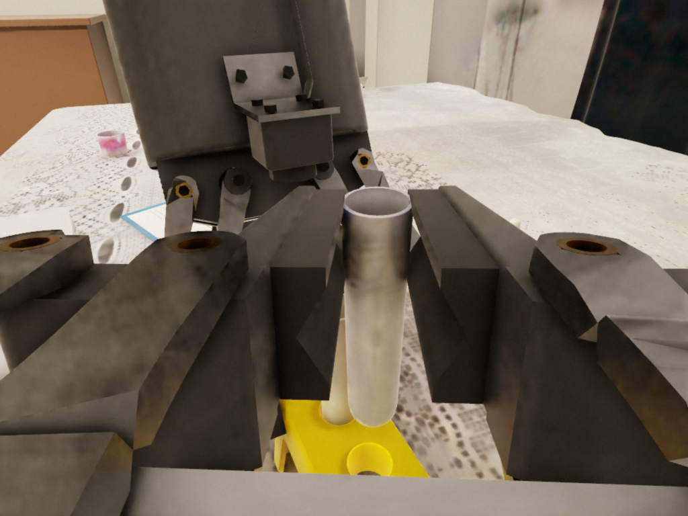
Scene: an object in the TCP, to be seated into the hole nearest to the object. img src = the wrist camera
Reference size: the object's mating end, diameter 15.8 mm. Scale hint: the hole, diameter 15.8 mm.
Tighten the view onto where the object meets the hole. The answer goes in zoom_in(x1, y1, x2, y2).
zoom_in(230, 226, 520, 516)
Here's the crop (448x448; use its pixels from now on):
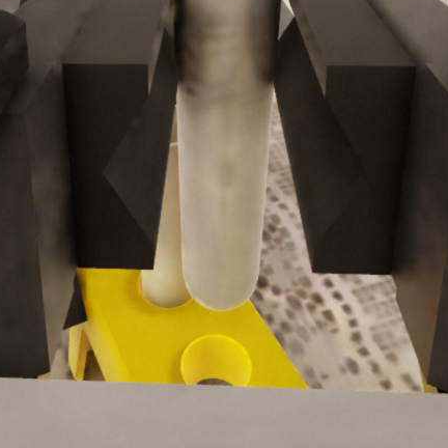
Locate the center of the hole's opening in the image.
(216, 365)
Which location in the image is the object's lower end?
(220, 288)
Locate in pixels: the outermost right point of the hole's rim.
(249, 368)
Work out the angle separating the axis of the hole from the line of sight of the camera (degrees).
33°
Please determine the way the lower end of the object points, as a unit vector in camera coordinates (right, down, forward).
[0.02, 0.84, 0.54]
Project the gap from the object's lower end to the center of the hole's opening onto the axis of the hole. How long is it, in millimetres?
30.5 mm
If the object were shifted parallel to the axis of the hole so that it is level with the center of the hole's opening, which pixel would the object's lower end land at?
(216, 374)
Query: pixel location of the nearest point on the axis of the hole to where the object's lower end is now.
(219, 279)
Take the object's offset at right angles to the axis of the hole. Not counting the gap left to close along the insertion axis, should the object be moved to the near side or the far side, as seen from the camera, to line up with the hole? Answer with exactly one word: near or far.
far
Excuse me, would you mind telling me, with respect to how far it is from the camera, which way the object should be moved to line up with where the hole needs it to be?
Farther from the camera
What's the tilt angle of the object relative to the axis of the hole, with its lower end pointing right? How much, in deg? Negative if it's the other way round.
1
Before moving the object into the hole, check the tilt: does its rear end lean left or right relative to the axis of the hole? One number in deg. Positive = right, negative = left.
-1
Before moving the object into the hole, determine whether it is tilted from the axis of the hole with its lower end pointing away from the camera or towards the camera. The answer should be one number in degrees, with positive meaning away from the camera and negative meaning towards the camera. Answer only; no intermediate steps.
1
